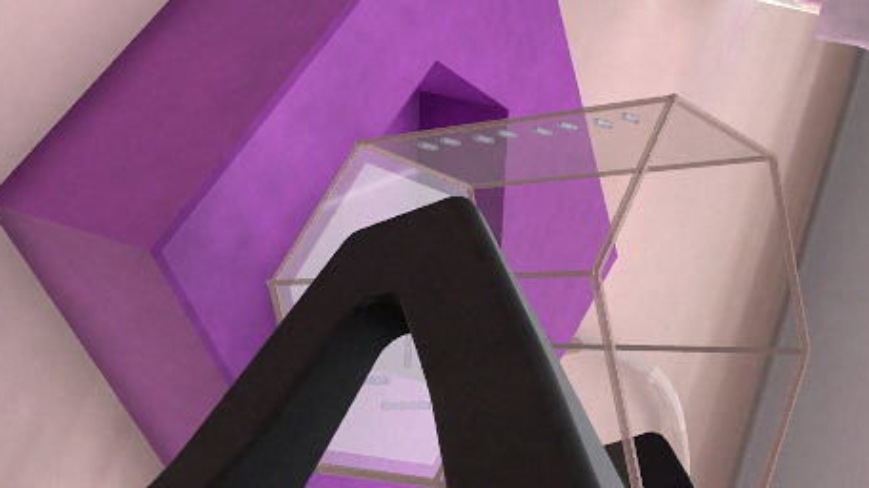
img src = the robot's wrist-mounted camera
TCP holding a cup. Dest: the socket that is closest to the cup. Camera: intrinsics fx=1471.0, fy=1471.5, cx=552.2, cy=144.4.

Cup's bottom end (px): (394, 317)
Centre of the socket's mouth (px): (430, 227)
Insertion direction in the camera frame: [-0.88, -0.20, 0.42]
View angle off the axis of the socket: 61°
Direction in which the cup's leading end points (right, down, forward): [-0.83, 0.06, 0.55]
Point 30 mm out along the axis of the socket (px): (635, 281)
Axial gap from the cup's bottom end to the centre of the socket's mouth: 7.1 mm
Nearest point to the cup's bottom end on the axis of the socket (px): (476, 239)
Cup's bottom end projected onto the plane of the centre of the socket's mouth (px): (345, 303)
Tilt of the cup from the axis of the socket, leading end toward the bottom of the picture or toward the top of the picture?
Down
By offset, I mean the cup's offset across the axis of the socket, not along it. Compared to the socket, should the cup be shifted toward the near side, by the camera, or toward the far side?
Toward the far side, 15.4 mm.
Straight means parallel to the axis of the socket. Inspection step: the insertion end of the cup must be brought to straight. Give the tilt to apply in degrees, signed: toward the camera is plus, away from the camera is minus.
11°
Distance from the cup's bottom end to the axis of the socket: 19.6 mm
